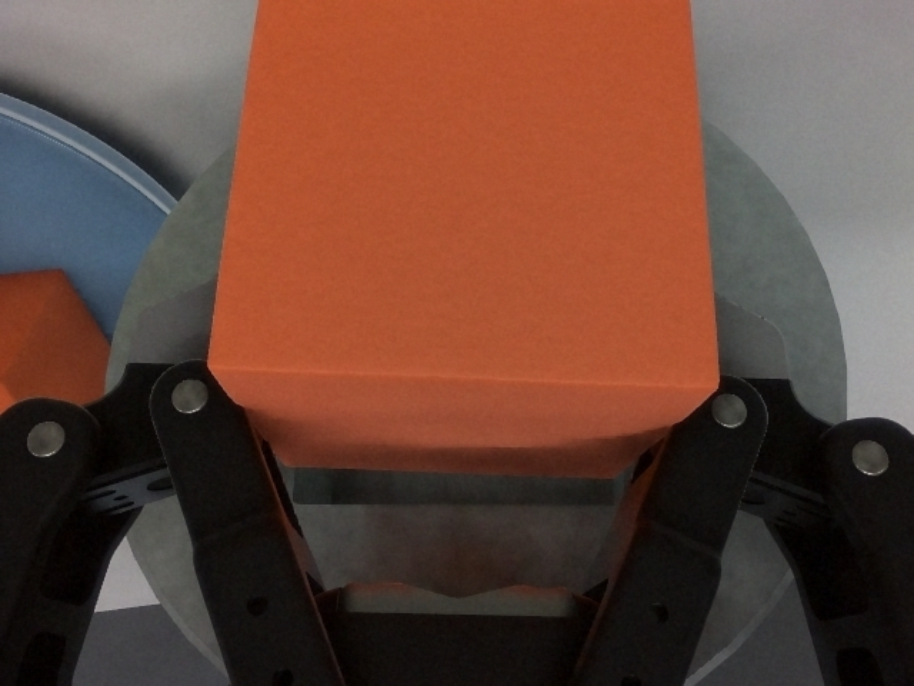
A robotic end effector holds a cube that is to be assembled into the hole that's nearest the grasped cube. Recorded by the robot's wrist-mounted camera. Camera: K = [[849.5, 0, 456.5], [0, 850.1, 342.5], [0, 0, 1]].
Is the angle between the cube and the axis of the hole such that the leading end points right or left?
Left

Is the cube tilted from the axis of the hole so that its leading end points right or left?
Left

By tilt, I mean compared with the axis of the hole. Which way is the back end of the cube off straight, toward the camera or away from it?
Toward the camera, by 3°.

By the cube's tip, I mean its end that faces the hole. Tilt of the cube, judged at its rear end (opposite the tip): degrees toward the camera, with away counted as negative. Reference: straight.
3°
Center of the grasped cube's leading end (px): (456, 320)
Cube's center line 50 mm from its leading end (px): (468, 189)
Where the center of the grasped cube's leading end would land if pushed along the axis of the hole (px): (464, 348)
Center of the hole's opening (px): (458, 348)
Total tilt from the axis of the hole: 8°
